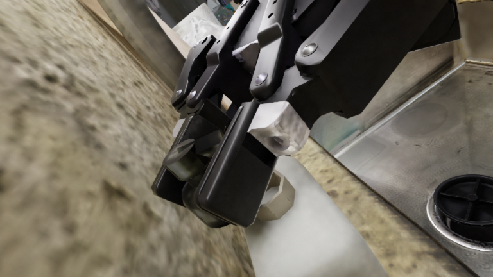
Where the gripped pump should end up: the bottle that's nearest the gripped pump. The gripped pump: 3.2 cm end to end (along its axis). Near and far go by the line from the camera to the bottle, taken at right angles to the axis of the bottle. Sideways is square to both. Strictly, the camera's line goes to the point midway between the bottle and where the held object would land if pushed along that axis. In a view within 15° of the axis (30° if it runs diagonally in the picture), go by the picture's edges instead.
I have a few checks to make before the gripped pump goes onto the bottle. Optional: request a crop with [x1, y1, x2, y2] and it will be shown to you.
[140, 107, 310, 277]
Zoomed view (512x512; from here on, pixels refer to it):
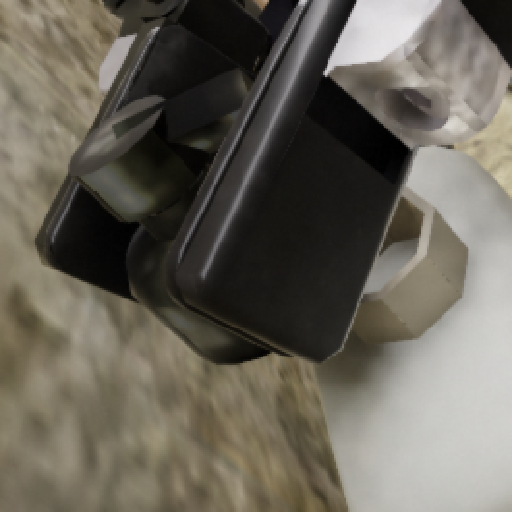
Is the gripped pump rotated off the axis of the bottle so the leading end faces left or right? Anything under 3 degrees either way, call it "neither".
neither
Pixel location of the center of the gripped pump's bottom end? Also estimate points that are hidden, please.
[268, 290]
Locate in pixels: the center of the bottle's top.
[370, 244]
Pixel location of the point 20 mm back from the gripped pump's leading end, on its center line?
[172, 192]
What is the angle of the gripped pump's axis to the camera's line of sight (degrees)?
56
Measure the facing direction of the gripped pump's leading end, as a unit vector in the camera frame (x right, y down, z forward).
[0.56, 0.71, 0.43]
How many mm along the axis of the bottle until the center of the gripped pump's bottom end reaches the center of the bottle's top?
3 mm
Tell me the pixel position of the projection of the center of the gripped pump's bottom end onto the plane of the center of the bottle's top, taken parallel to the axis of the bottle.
[281, 302]
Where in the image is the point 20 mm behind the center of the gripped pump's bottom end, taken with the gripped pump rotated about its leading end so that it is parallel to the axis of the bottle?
[169, 195]
